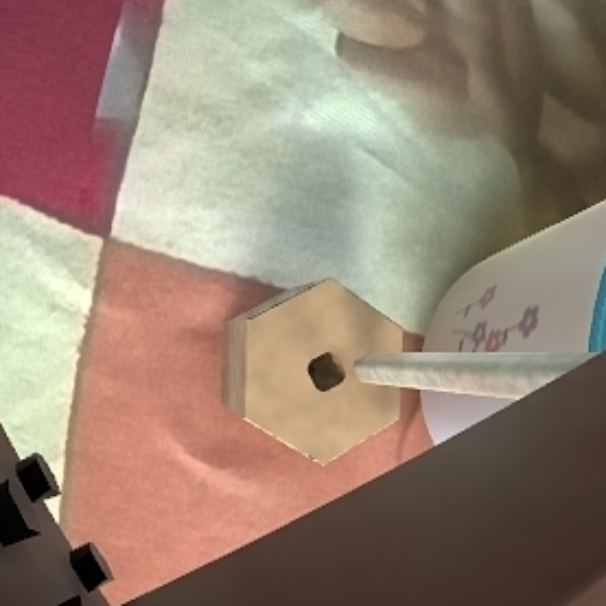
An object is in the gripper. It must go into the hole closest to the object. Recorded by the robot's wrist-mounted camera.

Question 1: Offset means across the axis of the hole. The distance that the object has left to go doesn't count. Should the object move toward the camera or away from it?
toward
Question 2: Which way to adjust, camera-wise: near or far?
Near.
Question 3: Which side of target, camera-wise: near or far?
Far.
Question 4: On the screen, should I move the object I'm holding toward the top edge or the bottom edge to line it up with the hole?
bottom
